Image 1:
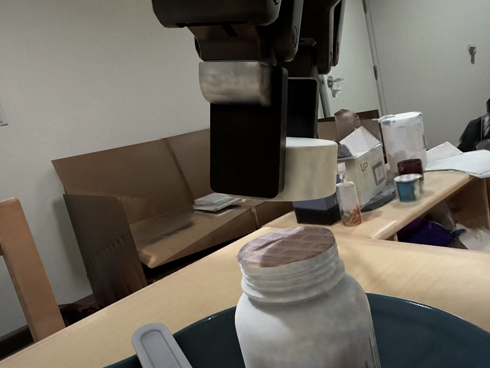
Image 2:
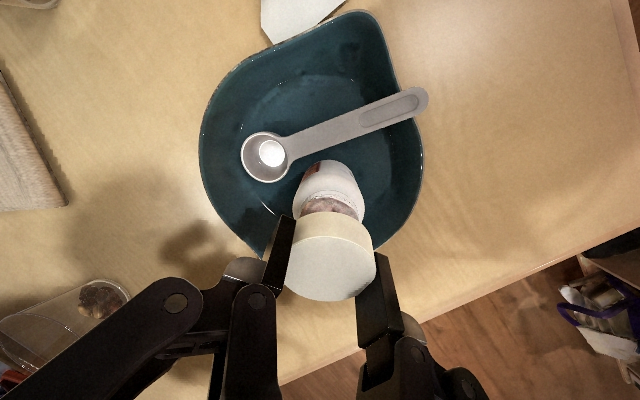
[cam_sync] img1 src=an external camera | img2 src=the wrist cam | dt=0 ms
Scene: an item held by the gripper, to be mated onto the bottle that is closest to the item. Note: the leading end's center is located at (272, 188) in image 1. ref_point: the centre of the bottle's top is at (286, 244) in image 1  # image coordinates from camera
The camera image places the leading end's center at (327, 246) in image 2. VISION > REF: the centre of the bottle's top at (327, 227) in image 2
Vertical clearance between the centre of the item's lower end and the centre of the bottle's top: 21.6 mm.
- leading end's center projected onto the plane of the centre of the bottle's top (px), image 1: (285, 244)
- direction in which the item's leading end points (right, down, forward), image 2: [0.05, -0.56, 0.83]
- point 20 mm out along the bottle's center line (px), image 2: (327, 245)
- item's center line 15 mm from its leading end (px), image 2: (326, 270)
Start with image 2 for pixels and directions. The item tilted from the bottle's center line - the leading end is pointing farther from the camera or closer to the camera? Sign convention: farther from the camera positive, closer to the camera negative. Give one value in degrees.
-14
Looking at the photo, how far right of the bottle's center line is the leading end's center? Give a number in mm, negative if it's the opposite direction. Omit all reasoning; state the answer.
-0.1
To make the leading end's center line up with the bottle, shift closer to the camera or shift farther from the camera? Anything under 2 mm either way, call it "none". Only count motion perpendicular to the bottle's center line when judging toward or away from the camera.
none
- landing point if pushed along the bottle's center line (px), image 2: (327, 226)
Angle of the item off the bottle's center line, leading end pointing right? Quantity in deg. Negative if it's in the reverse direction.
1
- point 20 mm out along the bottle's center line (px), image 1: (274, 192)
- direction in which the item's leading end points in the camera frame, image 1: [-0.02, 0.98, 0.18]
